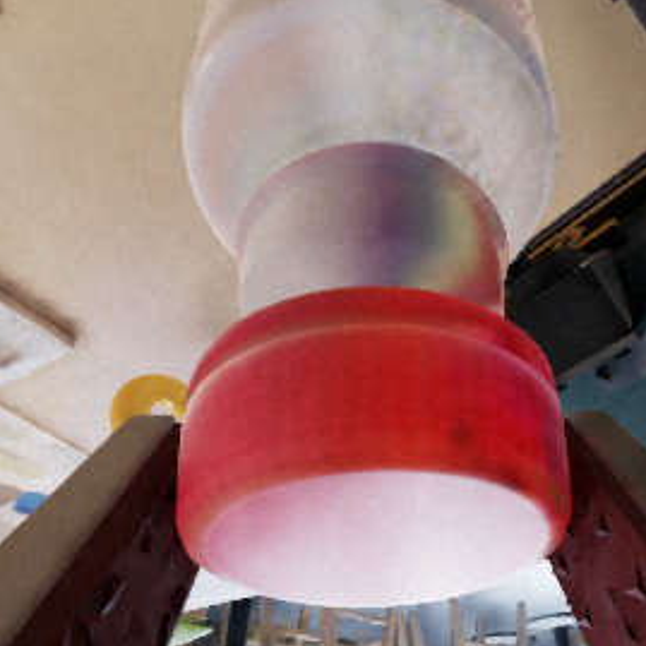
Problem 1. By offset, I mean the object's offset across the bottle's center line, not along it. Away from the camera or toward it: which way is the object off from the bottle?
toward

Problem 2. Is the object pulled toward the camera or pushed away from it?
pulled
